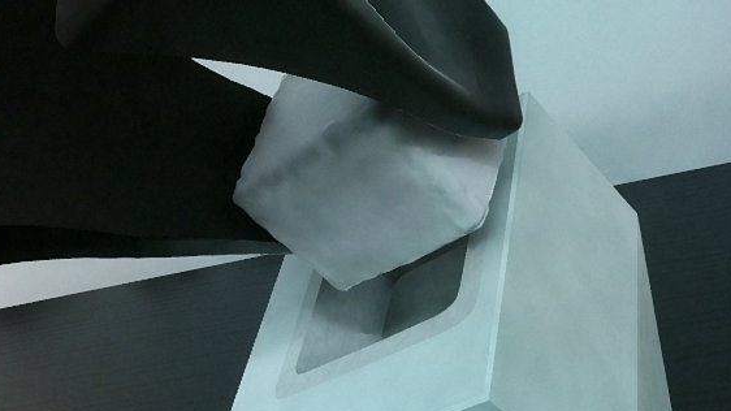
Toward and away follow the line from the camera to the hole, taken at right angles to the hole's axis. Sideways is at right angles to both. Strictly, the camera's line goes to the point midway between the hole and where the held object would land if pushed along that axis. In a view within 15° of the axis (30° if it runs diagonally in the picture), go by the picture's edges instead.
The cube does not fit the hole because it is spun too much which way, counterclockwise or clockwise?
clockwise
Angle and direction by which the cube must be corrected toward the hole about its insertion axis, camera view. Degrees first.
3° counterclockwise
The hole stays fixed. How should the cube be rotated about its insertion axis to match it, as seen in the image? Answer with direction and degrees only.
counterclockwise 3 degrees
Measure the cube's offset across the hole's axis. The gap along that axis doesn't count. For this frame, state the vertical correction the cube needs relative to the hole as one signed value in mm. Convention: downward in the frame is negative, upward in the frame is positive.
-13.4 mm
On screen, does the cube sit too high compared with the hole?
Yes
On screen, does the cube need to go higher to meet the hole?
No
